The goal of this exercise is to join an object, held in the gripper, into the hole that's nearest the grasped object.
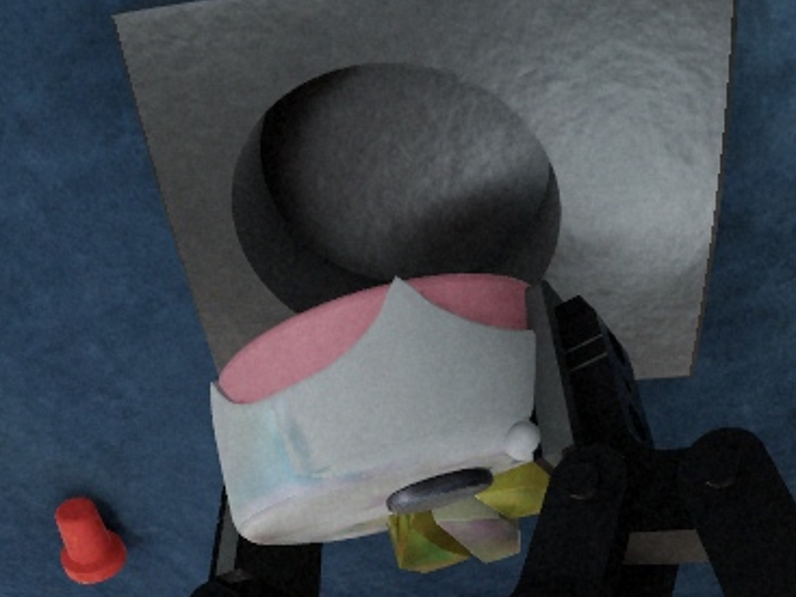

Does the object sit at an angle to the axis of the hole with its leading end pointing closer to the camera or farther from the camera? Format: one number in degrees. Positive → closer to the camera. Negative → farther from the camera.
25
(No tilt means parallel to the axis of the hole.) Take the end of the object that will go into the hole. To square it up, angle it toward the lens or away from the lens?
Away from the lens
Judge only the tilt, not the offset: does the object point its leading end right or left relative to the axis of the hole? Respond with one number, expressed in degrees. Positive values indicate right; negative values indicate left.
-23
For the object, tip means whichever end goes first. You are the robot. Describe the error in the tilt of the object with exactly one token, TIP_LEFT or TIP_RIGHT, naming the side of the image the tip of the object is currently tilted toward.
TIP_LEFT
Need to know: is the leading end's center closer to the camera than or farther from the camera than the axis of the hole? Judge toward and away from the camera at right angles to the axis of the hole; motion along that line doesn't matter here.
Farther
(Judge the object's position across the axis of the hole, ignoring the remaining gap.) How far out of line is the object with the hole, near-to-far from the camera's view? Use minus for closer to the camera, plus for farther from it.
+15.1 mm
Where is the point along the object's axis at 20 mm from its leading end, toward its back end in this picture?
(411, 449)
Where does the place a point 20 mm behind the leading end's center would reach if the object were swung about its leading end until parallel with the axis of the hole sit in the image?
(372, 429)
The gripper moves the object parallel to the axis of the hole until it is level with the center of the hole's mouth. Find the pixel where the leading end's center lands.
(395, 278)
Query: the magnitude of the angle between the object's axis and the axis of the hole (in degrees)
34
